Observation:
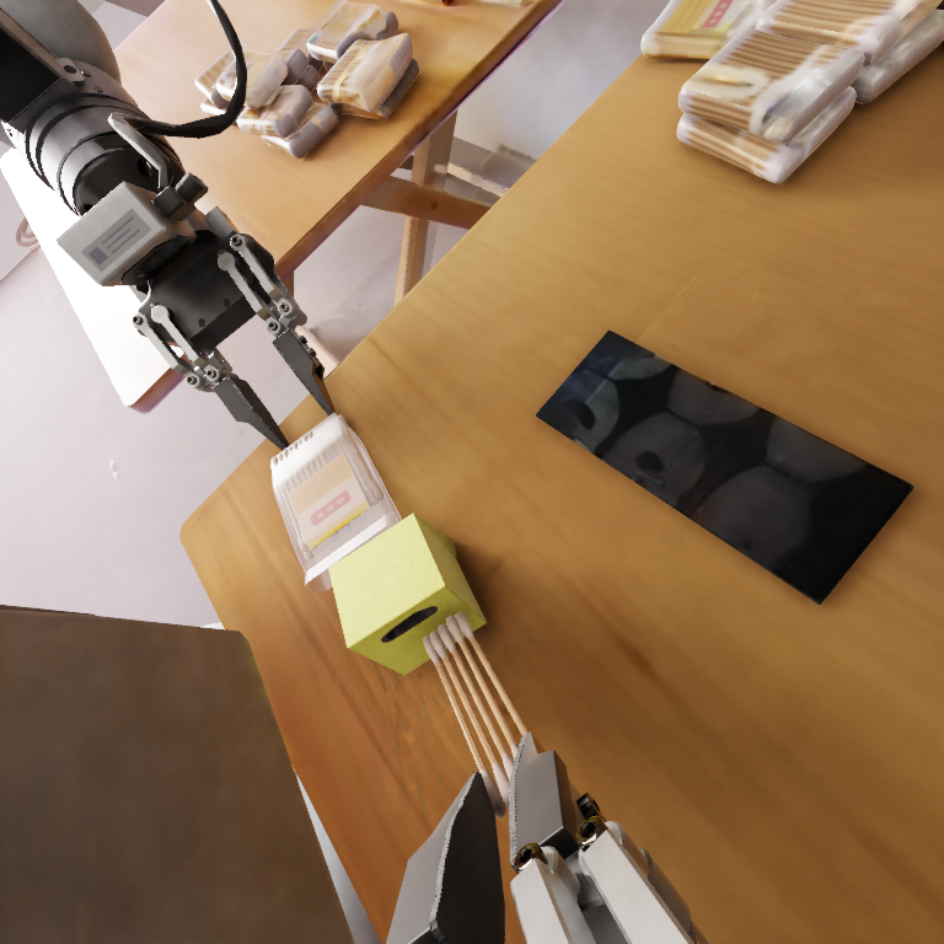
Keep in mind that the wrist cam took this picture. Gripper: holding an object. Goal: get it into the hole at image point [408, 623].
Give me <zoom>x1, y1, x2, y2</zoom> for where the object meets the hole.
<zoom>240, 520, 590, 870</zoom>
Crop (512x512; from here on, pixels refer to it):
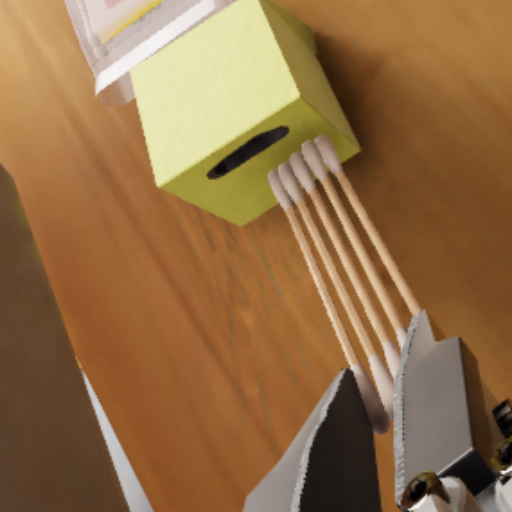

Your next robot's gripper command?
Tilt the object's tail end 3° left and 11° away from the camera, pivoting on its leading end. Move the object 12 mm left and 6 mm towards the camera. Then push it straight in.

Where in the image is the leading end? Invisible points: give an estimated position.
(294,152)

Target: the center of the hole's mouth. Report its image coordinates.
(246,151)

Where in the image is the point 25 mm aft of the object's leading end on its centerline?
(329,225)

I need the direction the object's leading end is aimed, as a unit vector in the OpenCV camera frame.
[-0.40, -0.47, 0.79]

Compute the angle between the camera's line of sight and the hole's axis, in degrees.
60

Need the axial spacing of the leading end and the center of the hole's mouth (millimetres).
3

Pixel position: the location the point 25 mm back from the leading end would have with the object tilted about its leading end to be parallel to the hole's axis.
(328,236)

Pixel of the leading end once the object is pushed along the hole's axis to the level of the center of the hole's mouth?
(290,143)

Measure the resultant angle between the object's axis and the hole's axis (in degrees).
11
